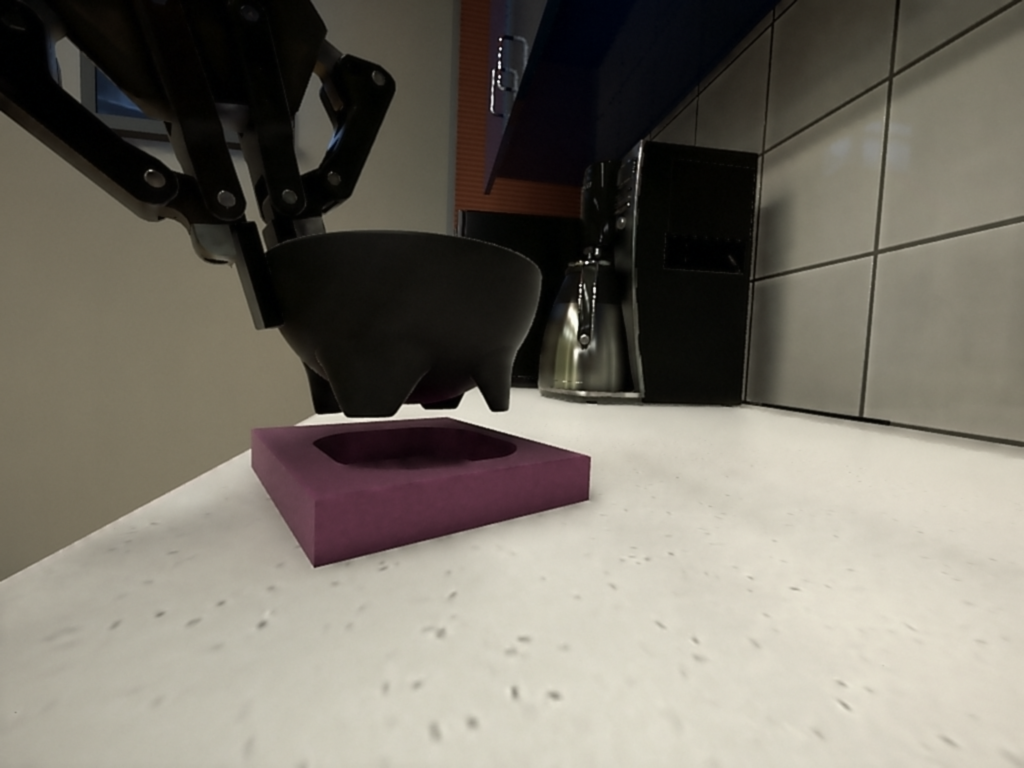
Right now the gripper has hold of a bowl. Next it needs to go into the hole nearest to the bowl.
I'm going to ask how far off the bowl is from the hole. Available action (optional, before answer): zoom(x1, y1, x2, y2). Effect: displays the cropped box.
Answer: zoom(180, 220, 540, 580)
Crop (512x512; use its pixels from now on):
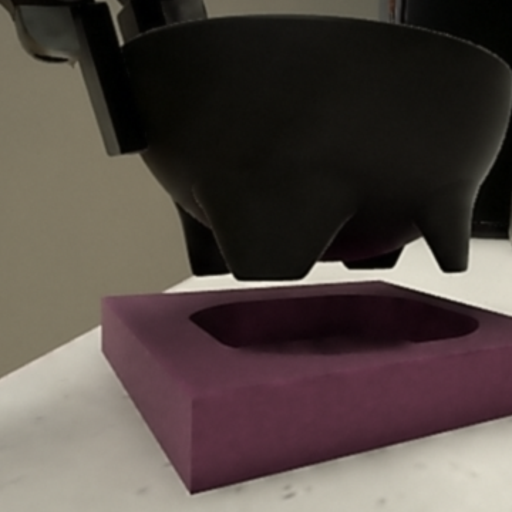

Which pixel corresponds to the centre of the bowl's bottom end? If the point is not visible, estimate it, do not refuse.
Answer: (330, 274)

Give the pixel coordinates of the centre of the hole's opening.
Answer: (337, 317)

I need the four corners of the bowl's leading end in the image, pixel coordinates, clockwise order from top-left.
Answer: (183, 276), (378, 268), (488, 272), (247, 283)

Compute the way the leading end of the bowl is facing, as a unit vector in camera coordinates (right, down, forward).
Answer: [0.02, 1.00, -0.02]

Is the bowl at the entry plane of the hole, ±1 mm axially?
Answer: no

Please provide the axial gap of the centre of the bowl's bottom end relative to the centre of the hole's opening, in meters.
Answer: 0.0147 m

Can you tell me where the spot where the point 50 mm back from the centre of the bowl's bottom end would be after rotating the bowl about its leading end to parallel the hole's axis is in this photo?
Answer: (333, 118)

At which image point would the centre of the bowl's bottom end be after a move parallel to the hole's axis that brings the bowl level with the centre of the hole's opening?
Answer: (328, 319)

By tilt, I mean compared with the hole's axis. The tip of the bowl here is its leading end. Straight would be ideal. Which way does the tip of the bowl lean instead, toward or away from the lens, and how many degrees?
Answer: Toward the lens, 6°

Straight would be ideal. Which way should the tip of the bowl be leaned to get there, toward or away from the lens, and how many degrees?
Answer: Away from the lens, 6°

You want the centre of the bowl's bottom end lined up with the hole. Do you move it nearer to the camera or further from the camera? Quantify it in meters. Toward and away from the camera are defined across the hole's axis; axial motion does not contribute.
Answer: Can't tell exactly from this view: probably between 0.0060 m nearer and 0.0040 m further. I'd look again from closer, or from another side.

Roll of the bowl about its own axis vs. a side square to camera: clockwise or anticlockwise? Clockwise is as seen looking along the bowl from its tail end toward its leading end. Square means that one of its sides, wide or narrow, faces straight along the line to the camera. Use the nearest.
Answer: anticlockwise

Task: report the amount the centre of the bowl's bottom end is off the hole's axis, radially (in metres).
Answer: 0.0034 m
